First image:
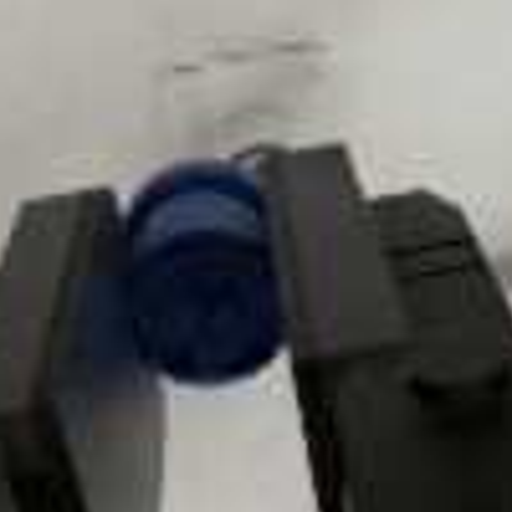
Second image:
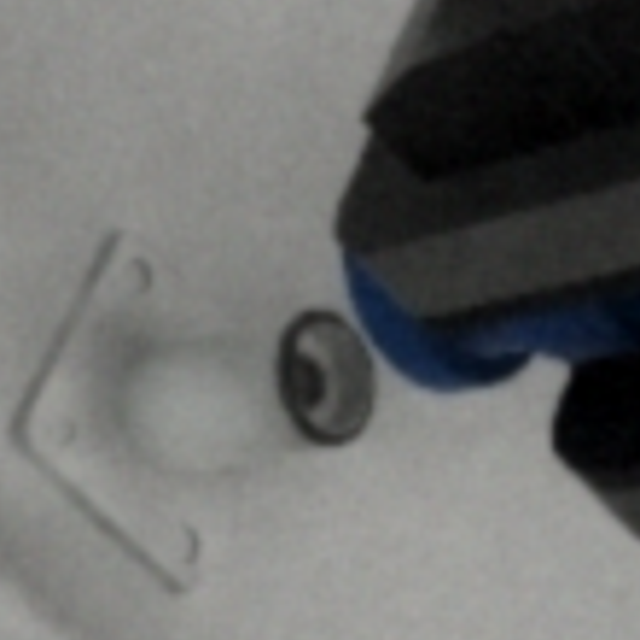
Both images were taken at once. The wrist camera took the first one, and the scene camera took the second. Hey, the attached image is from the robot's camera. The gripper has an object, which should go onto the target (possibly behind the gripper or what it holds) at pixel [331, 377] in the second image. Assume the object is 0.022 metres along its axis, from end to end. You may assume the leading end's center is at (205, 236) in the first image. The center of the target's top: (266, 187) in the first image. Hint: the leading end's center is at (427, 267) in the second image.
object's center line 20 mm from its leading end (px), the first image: (204, 341)
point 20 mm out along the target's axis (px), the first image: (283, 269)
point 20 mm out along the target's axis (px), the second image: (589, 328)
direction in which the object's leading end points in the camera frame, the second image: [-0.63, 0.22, 0.75]
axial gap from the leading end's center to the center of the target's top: 12 mm
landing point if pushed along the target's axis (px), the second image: (276, 300)
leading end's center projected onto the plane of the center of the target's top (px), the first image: (201, 189)
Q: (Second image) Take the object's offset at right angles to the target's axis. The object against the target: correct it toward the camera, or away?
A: away
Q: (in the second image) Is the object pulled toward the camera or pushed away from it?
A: pulled
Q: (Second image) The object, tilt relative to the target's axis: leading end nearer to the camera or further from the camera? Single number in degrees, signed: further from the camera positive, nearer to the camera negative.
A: 2
